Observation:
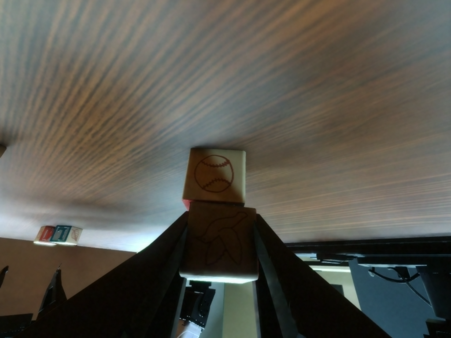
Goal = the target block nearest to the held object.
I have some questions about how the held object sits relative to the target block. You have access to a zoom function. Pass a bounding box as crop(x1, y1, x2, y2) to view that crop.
crop(160, 180, 290, 310)
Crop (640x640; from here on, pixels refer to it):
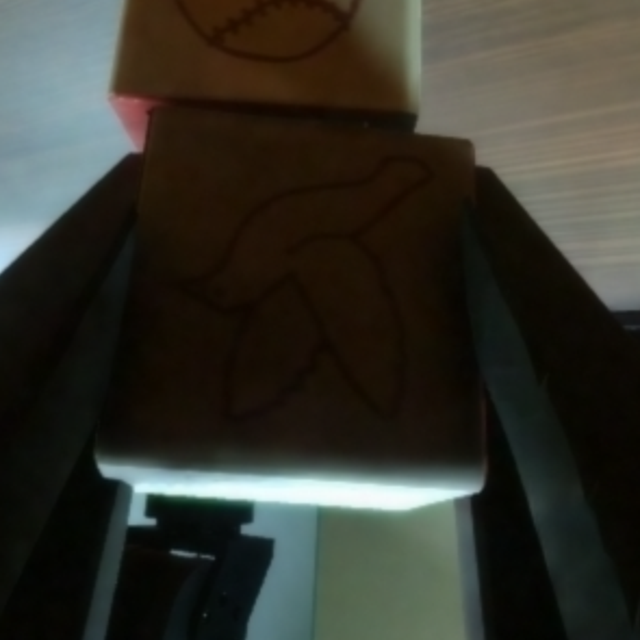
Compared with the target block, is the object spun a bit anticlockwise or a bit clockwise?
clockwise
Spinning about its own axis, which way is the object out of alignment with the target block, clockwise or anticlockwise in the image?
It's out clockwise.
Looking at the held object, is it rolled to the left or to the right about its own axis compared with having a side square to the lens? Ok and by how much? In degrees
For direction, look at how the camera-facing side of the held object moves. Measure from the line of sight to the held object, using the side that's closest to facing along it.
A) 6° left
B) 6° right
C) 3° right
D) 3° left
B
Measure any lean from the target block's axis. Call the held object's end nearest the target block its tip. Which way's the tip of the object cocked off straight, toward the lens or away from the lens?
Away
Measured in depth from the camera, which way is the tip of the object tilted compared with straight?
Away from the camera
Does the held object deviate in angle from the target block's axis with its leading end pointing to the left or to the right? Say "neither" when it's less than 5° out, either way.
neither
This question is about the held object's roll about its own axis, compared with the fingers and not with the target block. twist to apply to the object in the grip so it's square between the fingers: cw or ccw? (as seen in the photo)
ccw
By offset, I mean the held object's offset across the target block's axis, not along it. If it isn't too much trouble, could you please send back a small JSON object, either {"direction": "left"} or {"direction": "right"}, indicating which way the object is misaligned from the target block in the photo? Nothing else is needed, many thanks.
{"direction": "right"}
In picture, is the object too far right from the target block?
Yes
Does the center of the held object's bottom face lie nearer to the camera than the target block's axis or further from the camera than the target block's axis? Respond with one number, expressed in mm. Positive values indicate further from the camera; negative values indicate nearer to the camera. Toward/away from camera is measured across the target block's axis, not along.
-0.2
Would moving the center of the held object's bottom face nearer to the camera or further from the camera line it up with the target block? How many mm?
further, 0.2 mm
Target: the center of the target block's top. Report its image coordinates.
(267, 149)
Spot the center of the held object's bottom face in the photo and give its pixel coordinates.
(296, 170)
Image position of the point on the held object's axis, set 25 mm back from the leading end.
(278, 434)
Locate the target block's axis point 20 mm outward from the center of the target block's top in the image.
(250, 351)
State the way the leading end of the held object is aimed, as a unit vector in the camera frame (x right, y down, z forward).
[0.05, -0.83, 0.55]
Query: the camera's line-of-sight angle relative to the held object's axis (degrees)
70°
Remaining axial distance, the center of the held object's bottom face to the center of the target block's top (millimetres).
2.1 mm
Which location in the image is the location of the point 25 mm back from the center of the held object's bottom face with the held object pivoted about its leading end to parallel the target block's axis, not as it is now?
(277, 436)
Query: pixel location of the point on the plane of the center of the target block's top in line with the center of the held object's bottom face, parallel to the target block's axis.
(297, 150)
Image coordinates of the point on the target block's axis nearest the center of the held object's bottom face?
(266, 169)
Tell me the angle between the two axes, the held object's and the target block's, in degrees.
6°
